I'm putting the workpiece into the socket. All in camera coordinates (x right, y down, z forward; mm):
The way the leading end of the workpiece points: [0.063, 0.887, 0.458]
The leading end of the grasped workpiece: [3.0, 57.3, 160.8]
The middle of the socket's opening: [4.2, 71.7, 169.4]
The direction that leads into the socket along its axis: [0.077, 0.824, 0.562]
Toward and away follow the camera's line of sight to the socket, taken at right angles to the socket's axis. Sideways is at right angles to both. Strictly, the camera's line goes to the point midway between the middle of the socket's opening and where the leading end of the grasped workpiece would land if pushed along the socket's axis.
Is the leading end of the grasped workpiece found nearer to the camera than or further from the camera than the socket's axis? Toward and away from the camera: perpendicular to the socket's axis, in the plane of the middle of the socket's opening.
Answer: Further

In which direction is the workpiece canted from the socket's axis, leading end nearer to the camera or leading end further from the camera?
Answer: Nearer

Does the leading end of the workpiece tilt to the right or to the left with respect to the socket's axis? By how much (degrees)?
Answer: 1° left
